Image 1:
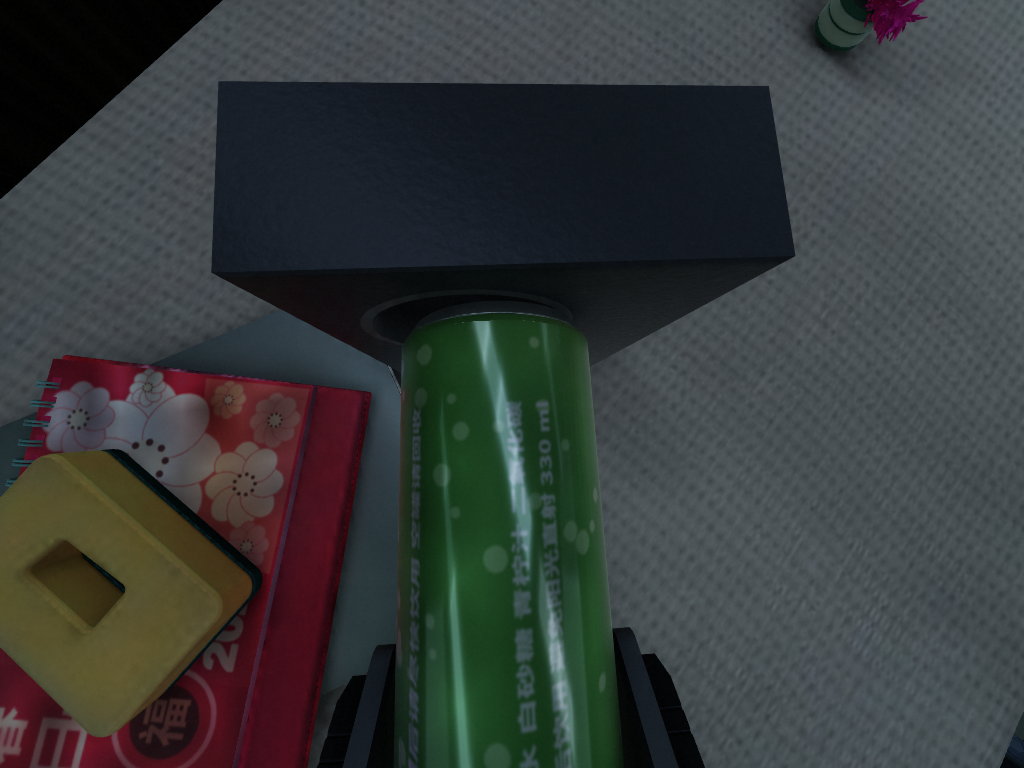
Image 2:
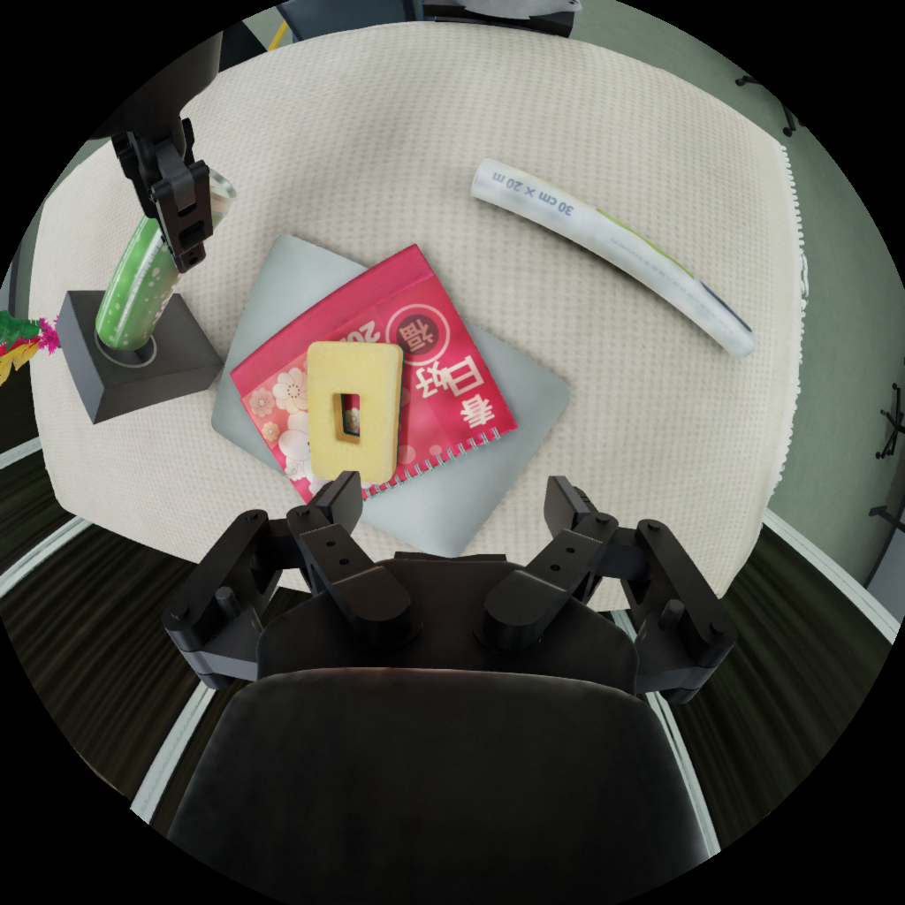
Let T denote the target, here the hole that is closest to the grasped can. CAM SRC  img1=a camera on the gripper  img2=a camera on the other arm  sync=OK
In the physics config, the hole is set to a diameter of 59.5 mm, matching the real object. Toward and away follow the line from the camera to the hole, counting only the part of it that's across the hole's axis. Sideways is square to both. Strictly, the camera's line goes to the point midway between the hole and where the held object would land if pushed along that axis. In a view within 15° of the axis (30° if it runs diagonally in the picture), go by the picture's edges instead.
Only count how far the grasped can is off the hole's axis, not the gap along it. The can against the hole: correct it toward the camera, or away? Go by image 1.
away
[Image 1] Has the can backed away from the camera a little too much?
No
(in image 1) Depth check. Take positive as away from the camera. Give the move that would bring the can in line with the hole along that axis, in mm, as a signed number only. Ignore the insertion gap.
+3.6
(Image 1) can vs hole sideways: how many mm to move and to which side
7.8 mm, left
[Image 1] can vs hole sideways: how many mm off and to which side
7.8 mm, right
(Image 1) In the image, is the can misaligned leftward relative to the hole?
No
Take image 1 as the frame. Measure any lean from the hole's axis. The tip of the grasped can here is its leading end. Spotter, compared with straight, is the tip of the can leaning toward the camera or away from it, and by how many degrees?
Away from the camera, 4°
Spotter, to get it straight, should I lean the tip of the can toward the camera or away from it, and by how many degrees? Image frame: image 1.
Toward the camera, 4°
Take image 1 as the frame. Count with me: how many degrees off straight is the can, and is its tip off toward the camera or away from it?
4 degrees, away from the camera.
